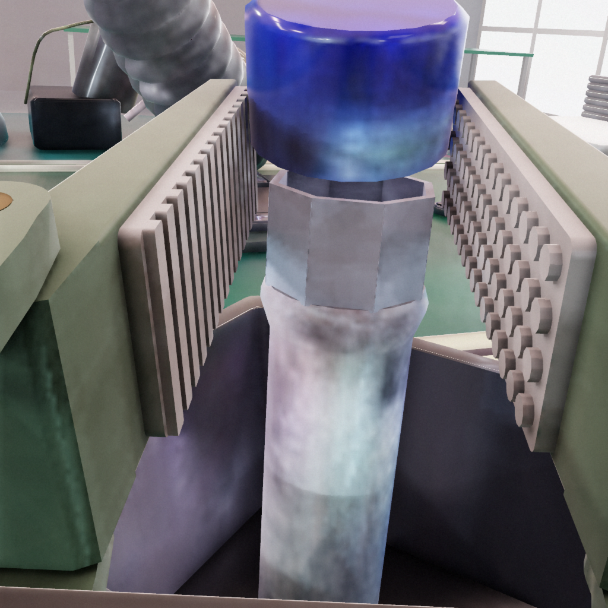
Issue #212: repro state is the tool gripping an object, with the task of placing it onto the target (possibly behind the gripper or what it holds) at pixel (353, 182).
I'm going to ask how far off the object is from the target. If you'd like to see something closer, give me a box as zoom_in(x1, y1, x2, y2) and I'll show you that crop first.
zoom_in(170, 0, 480, 310)
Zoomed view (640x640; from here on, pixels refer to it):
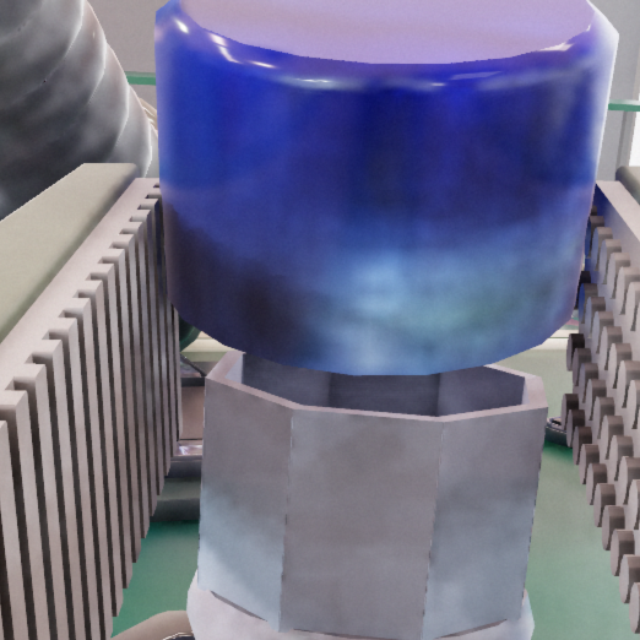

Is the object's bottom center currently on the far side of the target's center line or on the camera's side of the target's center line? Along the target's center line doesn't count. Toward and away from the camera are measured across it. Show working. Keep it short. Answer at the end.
Bottom at [369, 277], target at [379, 377]
Gap along the axis ≈ 7.2 mm
Pushed straight on, it lands at [362, 364]
Its miss has a component of 11.9 px away from the camera
Scale that way ≈ 2.46 px/mm
Offset = 11.9 / 2.46 = 4.8 mm
Final answer: far side

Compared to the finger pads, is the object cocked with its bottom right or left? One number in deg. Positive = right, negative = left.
-2

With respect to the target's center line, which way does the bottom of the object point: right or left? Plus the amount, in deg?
right, 1°

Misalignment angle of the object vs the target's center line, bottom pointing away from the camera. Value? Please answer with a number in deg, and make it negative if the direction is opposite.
16

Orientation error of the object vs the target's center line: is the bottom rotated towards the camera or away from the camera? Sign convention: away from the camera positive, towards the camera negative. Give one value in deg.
16
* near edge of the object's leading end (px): [361, 376]
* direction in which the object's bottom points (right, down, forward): [-0.02, 0.78, 0.62]
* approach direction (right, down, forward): [-0.06, 0.92, 0.38]
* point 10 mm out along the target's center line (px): [390, 252]
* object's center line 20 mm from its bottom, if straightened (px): [390, 15]
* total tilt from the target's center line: 16°
